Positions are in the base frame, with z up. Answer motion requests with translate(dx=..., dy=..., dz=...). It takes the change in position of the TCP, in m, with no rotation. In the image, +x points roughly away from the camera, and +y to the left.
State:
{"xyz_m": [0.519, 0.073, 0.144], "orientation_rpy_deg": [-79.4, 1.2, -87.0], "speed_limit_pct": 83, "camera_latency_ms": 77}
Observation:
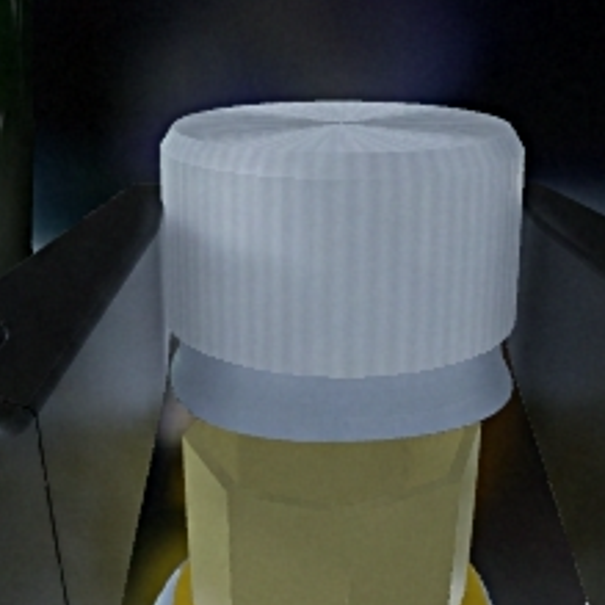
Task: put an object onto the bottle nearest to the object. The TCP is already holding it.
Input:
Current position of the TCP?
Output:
[0.519, 0.073, 0.144]

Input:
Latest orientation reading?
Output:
[-79.4, 1.2, -87.0]

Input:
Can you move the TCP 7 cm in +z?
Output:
translate(dx=0.000, dy=0.000, dz=0.070)
